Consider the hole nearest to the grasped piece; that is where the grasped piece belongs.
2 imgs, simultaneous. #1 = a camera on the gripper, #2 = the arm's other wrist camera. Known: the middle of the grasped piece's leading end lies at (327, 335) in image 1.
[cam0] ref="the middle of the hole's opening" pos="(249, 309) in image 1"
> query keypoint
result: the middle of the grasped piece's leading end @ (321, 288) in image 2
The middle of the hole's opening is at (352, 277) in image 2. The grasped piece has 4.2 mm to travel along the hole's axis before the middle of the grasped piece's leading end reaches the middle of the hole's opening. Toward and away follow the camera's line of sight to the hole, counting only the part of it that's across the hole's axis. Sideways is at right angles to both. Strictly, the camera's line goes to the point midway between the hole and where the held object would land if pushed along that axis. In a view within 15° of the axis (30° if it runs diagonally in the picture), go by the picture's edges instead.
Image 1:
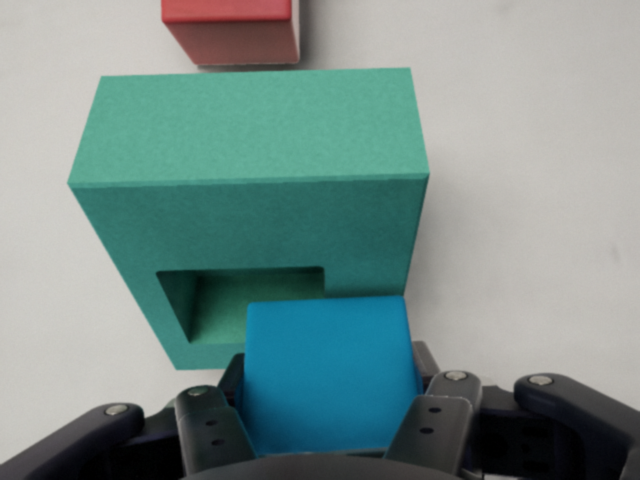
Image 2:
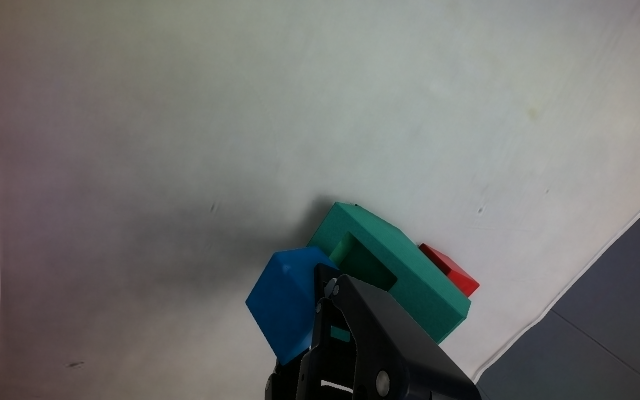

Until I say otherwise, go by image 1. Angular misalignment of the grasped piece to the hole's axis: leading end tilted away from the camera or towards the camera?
away
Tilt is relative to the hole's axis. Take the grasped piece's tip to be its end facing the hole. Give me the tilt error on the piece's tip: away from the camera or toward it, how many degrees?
Away from the camera, 4°
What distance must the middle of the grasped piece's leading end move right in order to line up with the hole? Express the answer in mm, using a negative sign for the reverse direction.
-26.6
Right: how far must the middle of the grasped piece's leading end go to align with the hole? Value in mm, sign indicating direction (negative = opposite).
-26.6
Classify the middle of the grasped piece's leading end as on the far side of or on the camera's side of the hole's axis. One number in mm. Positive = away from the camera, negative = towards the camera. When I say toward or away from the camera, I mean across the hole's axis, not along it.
11.2
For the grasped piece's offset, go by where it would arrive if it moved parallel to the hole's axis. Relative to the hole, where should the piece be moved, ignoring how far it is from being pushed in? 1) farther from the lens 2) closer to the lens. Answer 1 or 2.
2
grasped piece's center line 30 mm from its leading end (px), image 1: (331, 419)
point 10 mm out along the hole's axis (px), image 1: (248, 336)
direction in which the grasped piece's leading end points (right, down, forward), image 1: [-0.04, -0.78, 0.63]
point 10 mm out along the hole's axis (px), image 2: (345, 279)
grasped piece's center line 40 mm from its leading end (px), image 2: (287, 302)
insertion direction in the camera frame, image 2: [0.61, 0.13, 0.78]
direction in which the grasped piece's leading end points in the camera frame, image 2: [0.58, 0.08, 0.81]
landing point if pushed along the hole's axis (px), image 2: (324, 287)
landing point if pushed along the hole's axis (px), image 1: (326, 324)
